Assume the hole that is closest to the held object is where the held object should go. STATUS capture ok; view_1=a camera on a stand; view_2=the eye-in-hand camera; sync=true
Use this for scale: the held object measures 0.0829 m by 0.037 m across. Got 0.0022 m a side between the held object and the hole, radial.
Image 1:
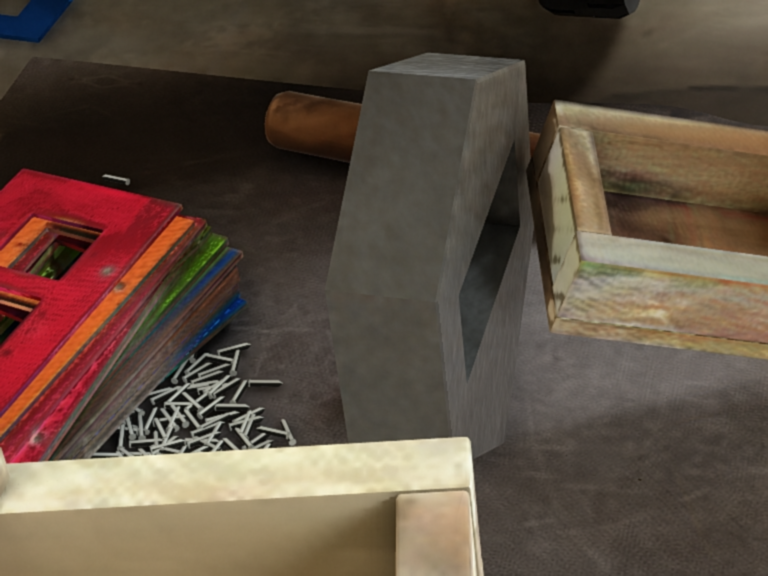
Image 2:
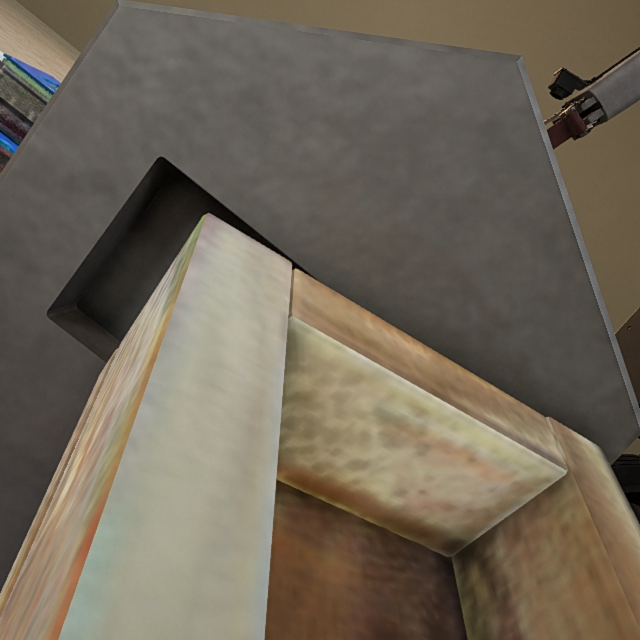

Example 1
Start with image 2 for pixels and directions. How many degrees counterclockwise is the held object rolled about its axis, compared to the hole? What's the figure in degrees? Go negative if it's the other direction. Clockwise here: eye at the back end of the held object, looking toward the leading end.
3
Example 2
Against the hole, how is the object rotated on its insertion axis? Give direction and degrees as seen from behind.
Anticlockwise 3°
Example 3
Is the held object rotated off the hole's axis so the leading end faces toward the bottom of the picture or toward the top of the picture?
Up
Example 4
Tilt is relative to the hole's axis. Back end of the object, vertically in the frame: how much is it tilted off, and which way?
26°, down
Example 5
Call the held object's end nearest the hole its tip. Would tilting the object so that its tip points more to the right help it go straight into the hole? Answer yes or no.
yes
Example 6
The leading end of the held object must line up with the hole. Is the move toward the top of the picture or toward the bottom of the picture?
Up
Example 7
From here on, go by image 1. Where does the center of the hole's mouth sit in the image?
[491, 258]
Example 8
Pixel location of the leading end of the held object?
[551, 213]
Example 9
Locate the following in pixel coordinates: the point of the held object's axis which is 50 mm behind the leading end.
[683, 231]
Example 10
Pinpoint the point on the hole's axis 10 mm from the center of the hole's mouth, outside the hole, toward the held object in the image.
[518, 261]
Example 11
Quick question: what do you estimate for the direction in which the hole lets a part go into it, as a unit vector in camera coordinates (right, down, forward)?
[-0.96, -0.10, 0.26]
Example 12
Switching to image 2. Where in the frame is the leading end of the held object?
[362, 412]
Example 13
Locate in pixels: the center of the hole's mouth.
[269, 369]
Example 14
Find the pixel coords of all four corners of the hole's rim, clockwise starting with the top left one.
[159, 153], [498, 424], [370, 566], [44, 315]
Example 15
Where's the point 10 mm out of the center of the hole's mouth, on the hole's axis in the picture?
[262, 381]
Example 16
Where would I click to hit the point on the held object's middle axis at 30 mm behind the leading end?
[375, 566]
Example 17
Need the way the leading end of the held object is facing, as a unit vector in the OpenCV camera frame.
[0.00, -0.58, 0.82]
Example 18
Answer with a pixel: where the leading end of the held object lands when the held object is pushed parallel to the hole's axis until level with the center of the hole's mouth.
[361, 384]
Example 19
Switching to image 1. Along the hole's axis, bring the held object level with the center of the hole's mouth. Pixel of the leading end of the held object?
[500, 208]
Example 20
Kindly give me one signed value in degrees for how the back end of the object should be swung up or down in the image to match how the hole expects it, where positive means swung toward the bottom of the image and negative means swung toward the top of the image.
-2°
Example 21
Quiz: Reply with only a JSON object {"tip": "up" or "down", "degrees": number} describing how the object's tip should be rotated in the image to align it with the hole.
{"tip": "down", "degrees": 2}
